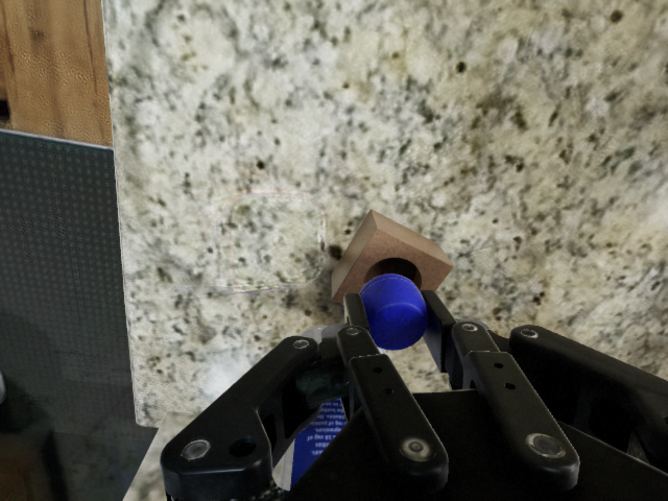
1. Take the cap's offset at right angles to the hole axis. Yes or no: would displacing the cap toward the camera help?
No
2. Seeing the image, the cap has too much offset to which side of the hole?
The left
